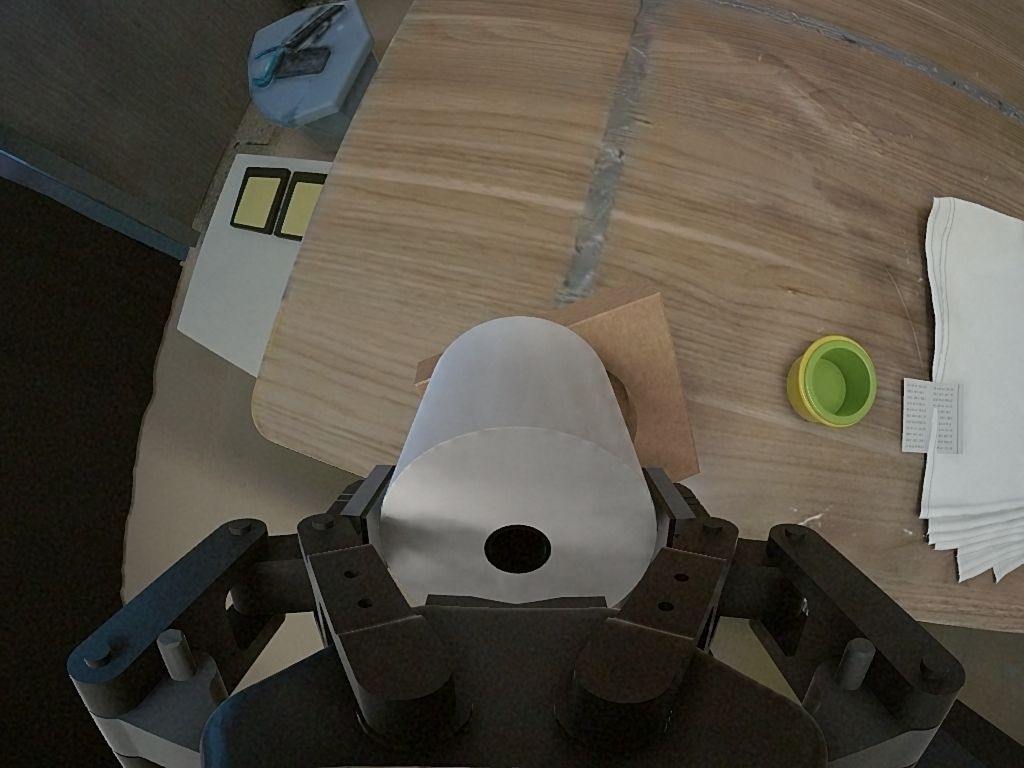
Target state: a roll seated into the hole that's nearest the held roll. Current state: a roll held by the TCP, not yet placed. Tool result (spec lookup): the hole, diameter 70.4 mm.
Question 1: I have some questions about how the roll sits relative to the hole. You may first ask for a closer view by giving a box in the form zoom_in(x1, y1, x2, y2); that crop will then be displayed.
zoom_in(230, 100, 720, 590)
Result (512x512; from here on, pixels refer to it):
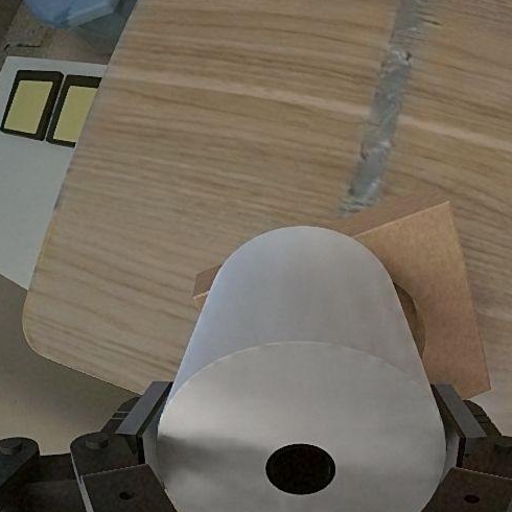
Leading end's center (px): (302, 317)
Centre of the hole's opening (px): (349, 347)
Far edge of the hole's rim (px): (367, 407)
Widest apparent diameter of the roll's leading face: 190 px
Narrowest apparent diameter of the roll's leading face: 170 px
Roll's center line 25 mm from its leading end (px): (302, 352)
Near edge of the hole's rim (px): (327, 277)
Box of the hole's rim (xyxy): [269, 273, 425, 411]
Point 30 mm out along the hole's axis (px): (363, 385)
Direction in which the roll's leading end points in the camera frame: [0.02, -0.41, 0.91]
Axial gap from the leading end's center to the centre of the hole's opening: 28.2 mm
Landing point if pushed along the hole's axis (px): (295, 287)
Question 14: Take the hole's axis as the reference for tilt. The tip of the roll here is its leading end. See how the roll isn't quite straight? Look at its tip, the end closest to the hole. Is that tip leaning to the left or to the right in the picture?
Right
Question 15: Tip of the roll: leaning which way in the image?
Right
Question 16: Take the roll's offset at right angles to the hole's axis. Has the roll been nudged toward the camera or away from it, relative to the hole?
Toward it
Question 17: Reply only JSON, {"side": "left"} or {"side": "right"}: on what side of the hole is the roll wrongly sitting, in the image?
{"side": "left"}
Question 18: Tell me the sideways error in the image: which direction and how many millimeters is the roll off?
Left, 13.9 mm
